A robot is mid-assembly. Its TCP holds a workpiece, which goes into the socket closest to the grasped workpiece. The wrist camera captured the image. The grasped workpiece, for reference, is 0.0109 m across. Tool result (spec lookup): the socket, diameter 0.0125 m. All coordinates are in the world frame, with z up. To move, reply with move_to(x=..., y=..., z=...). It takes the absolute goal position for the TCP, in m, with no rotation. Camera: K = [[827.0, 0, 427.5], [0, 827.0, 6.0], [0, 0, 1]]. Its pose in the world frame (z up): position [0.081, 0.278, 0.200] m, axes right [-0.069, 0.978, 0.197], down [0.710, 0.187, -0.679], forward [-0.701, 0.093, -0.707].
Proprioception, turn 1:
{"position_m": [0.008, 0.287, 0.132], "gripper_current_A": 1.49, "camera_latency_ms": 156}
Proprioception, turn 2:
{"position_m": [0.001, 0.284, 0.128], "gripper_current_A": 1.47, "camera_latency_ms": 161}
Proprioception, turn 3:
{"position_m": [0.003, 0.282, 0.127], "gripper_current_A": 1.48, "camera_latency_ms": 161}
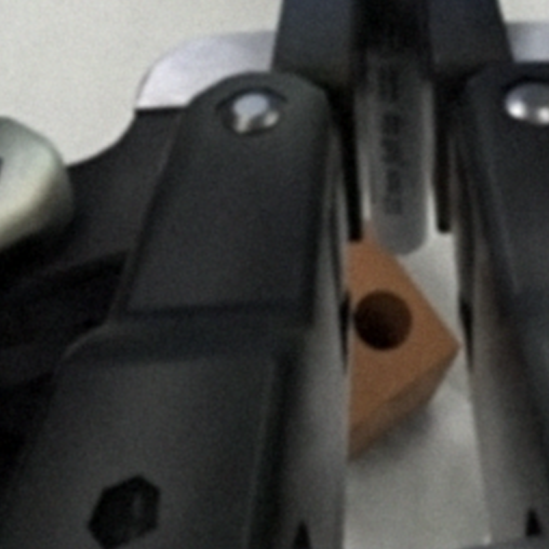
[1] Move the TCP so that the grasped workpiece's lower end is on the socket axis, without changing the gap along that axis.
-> move_to(x=0.007, y=0.284, z=0.127)
